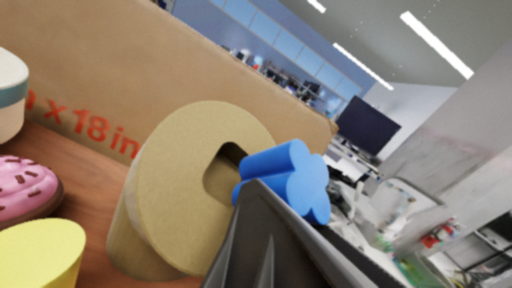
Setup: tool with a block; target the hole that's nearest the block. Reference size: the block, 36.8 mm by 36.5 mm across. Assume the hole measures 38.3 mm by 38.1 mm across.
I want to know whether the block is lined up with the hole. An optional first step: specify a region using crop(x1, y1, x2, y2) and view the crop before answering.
crop(160, 108, 340, 288)
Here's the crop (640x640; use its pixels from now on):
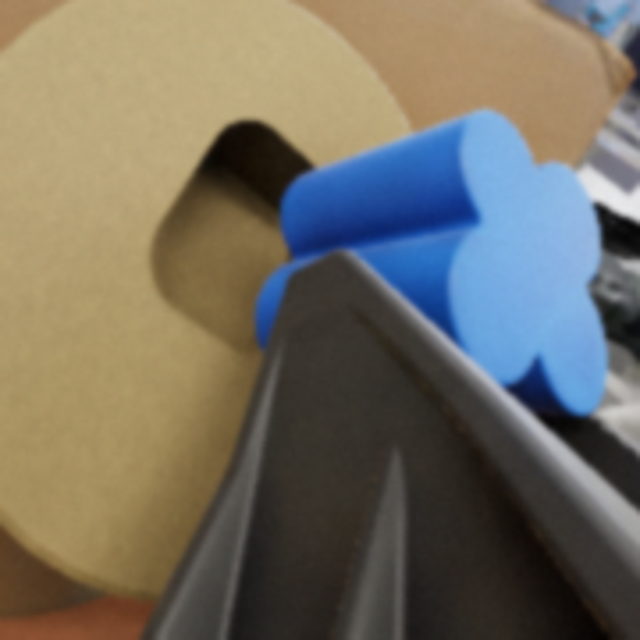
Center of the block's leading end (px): (346, 283)
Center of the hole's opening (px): (269, 241)
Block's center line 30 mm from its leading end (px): (479, 266)
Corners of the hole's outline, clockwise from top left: (241, 98), (369, 216), (300, 394), (124, 276)
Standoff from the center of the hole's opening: 5 mm
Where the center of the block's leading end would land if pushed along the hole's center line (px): (328, 285)
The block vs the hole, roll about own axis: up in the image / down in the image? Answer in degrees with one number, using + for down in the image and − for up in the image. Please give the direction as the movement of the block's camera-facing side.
14
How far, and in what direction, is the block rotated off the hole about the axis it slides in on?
14 degrees counterclockwise
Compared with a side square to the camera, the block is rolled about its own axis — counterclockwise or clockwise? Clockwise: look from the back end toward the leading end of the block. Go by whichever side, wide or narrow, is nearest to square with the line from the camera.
Clockwise
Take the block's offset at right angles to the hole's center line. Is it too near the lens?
No
